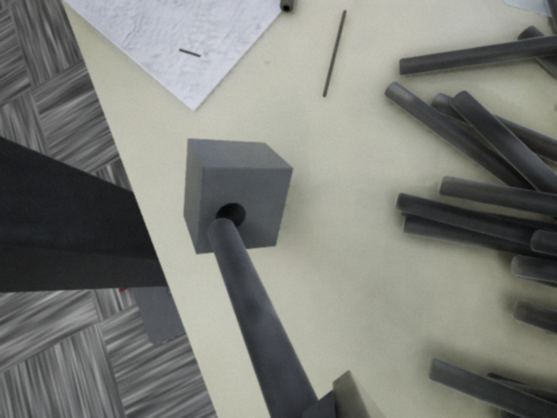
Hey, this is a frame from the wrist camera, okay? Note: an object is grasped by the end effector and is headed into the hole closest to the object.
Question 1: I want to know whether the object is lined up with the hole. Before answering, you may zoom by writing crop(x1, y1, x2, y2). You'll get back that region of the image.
crop(150, 190, 260, 300)
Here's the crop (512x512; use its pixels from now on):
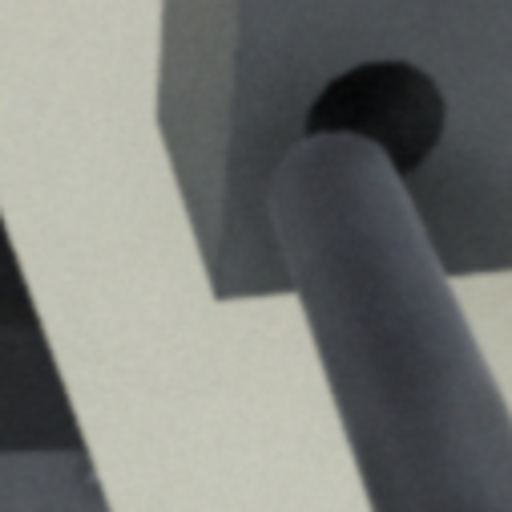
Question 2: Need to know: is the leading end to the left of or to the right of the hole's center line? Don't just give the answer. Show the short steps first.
Leading end at [328, 178], hole at [376, 125]
Gap along the axis ≈ 7.6 mm
Pushed straight in, it lands at [306, 132]
Its miss has a component of 65.2 px left
Scale that way ≈ 11.16 px/mm
Offset = 65.2 / 11.16 = 5.8 mm
=> left
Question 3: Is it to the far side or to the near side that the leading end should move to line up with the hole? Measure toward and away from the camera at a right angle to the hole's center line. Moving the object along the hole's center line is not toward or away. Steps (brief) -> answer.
Leading end at [328, 178], hole at [376, 125]
Gap along the axis ≈ 7.6 mm
Pushed straight in, it lands at [306, 132]
Its miss has a component of 25.3 px to the near side
Scale that way ≈ 9.02 px/mm
Offset = 25.3 / 9.02 = 2.8 mm
=> far side
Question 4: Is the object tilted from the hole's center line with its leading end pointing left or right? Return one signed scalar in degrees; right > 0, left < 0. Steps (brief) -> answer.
Leading end at [328, 178]
30 mm back along its center line: [425, 414]
If it were straight, that would be at [439, 411]
The difference has a component of 13.7 px left
At about 14.57 px/mm, that's 13.7 / 14.57 = 0.9 mm
Its tail end leans asin(0.9 / 30) = 2° that way, so its leading end points right
=> 2
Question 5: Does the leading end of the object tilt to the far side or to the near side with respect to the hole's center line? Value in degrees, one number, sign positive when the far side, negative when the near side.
1
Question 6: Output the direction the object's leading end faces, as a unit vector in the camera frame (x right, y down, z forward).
[-0.37, -0.50, 0.78]
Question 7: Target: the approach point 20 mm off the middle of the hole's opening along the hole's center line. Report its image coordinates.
[446, 252]
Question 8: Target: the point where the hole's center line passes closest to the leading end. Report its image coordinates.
[400, 169]
